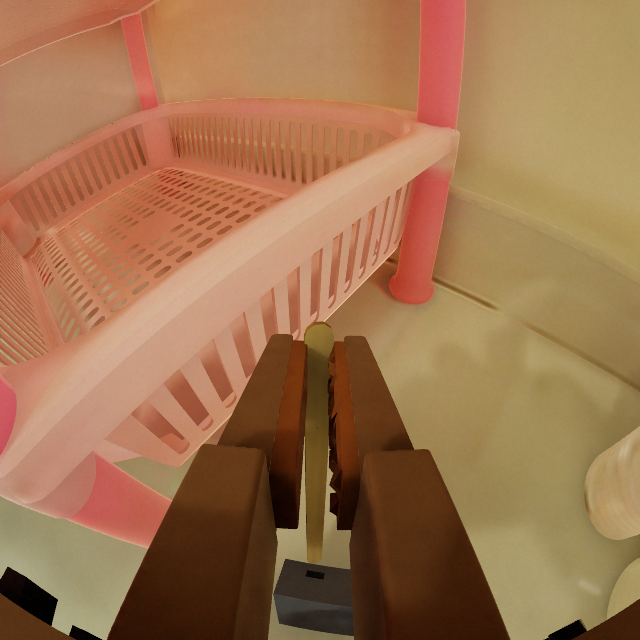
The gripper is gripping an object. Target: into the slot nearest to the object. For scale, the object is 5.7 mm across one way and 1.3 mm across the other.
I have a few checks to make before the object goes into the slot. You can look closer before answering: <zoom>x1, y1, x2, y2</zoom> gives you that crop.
<zoom>250, 500, 350, 600</zoom>
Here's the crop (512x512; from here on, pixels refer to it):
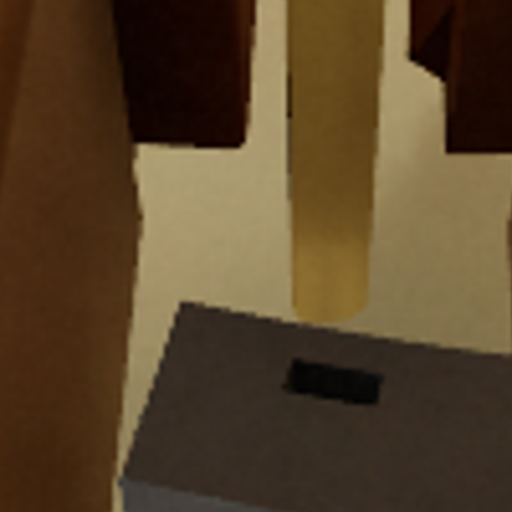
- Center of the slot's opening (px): (333, 383)
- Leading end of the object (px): (329, 315)
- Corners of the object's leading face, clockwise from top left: (297, 312), (358, 304), (361, 317), (299, 326)
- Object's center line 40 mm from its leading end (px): (333, 78)
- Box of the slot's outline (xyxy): [282, 358, 383, 407]
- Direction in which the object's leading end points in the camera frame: [-0.02, 0.91, 0.42]
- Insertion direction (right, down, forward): [-0.03, 0.95, 0.30]
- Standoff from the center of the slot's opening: 12.2 mm
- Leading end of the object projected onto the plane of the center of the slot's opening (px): (326, 381)
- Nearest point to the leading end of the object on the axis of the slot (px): (336, 317)

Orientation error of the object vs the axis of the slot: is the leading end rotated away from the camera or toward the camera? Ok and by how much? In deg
Away, 8 degrees

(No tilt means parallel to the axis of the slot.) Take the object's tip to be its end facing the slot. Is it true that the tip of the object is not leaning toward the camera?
Yes

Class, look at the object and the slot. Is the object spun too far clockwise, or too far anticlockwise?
anticlockwise

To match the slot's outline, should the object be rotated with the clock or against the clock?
with
